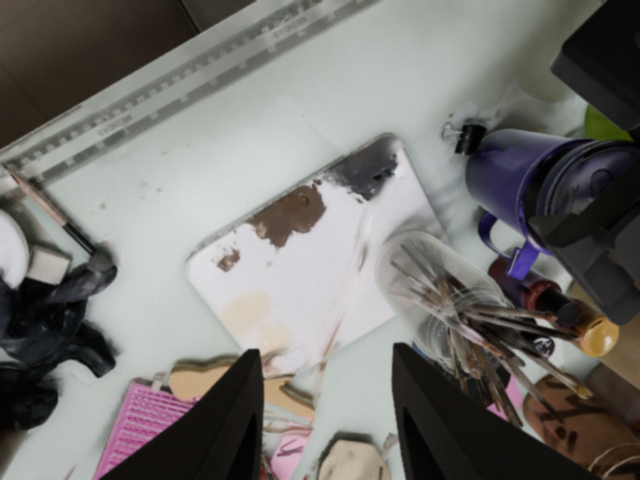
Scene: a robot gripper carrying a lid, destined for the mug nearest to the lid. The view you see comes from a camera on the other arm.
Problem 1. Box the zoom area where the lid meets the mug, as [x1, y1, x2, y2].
[410, 70, 640, 300]
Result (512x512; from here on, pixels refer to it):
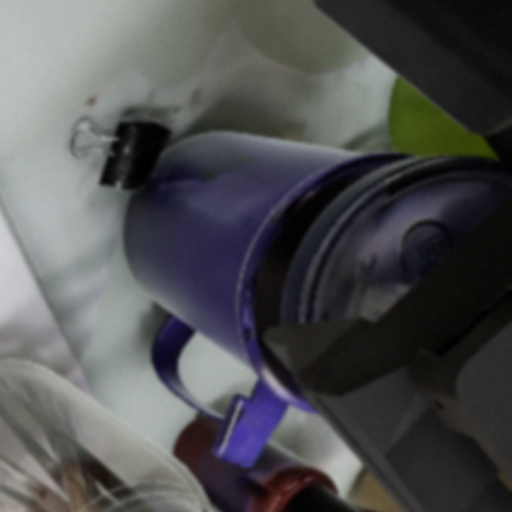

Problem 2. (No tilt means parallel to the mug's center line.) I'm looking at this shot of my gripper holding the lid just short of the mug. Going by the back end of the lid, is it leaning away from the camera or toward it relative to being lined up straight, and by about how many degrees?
Toward the camera, 7.0°

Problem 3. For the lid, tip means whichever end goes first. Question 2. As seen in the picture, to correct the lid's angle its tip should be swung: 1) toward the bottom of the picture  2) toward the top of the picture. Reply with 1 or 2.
2

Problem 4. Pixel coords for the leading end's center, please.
(424, 305)

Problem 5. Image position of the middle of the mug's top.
(368, 290)

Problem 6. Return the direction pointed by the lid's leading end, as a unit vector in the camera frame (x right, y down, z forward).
[-0.10, -0.21, 0.97]

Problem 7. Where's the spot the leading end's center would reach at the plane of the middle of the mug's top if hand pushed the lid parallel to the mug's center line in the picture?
(367, 287)

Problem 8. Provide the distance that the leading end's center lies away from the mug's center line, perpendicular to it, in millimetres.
0.8
